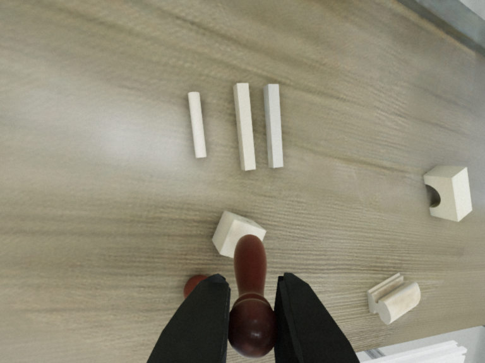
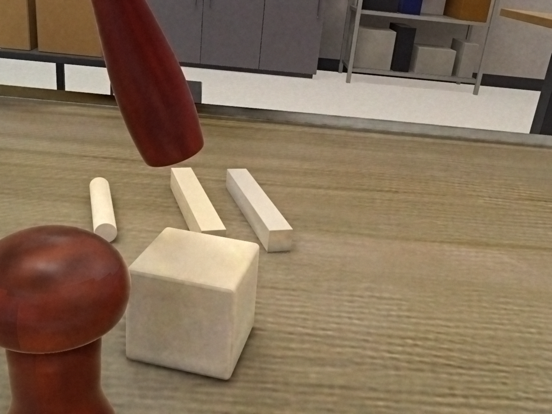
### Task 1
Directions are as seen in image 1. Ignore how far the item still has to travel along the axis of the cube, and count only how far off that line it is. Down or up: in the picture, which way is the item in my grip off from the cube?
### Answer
up

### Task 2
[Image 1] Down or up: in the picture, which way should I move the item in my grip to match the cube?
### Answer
down

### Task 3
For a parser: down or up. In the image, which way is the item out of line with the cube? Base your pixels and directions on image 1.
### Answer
up

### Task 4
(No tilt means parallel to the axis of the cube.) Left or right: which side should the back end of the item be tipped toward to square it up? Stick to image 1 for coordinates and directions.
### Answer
Right

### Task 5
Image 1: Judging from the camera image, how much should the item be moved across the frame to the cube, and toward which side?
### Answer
6 mm toward the right

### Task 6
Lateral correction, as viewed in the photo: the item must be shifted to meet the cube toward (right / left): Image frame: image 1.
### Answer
Right
